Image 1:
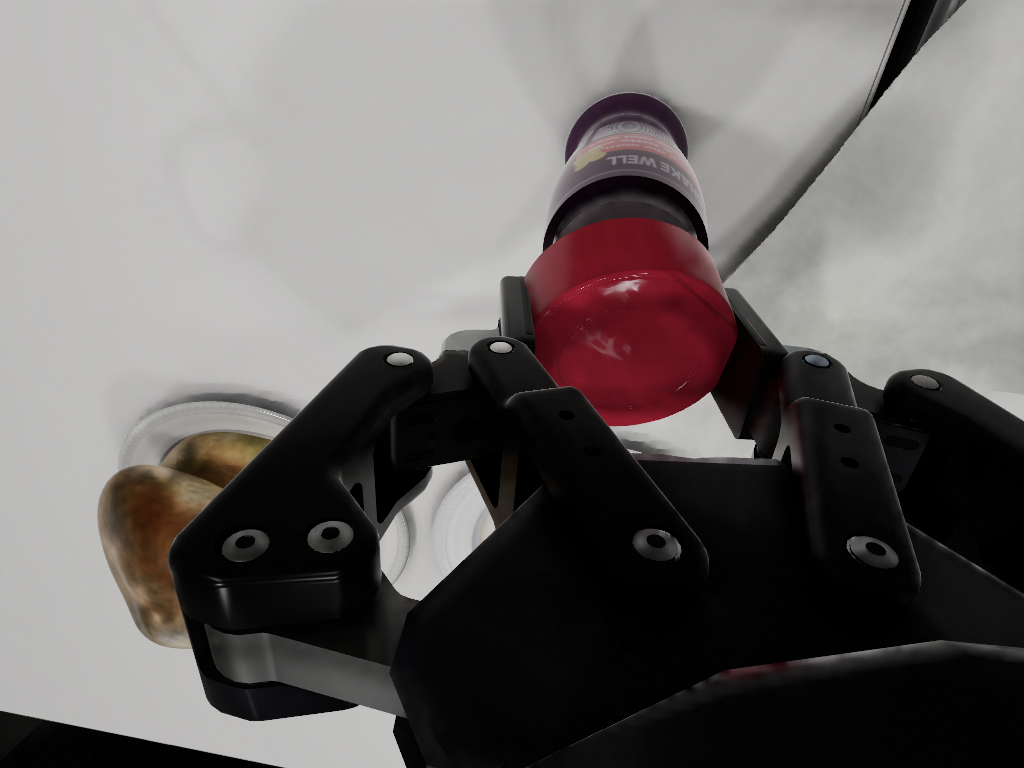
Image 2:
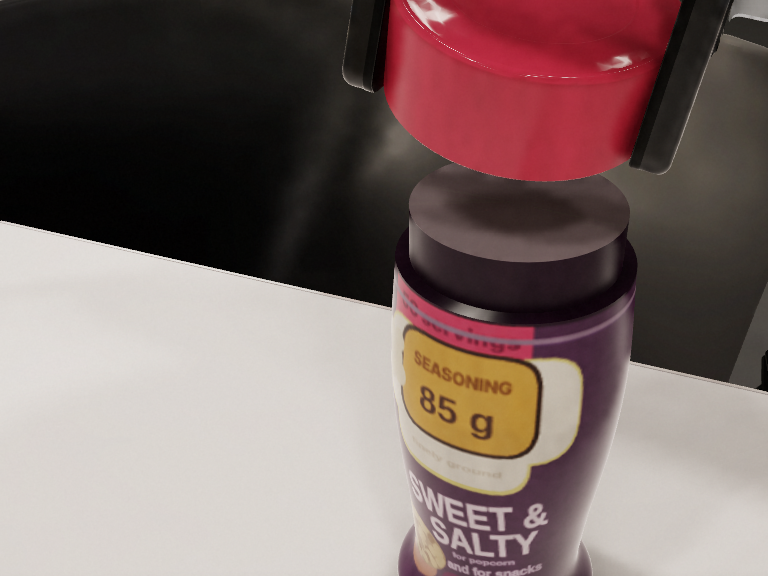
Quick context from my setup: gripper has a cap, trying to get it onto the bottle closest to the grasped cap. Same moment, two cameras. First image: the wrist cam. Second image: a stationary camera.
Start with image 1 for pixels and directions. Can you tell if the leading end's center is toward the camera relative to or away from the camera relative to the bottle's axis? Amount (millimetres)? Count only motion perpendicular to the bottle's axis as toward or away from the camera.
Toward, 2.7 mm
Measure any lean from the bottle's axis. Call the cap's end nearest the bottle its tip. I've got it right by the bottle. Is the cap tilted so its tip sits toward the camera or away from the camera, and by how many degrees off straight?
Tip toward the camera, 12°
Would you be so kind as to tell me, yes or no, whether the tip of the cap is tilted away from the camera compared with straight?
No
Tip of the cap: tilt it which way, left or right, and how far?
8° to the right
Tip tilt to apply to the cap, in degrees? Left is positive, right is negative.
-8°
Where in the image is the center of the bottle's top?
[623, 274]
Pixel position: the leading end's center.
[617, 302]
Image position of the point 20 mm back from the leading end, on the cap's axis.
[628, 358]
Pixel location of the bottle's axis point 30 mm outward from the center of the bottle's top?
[622, 330]
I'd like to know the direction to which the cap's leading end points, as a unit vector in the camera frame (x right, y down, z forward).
[-0.02, -0.73, 0.68]
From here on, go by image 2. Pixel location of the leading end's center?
[518, 93]
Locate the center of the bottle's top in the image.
[518, 203]
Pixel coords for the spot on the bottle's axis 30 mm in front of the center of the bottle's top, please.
[528, 52]
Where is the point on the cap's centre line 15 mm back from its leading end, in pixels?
[534, 20]
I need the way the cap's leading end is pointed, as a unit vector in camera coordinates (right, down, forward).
[-0.07, 0.68, 0.73]
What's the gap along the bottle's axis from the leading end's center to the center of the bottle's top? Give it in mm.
21.2 mm
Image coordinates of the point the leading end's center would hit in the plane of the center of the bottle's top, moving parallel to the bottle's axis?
[512, 195]
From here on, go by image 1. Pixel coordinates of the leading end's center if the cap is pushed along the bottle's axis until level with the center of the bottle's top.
[618, 265]
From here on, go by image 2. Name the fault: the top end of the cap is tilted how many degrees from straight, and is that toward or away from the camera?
12 degrees toward the camera
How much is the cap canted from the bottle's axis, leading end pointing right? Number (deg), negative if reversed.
-7
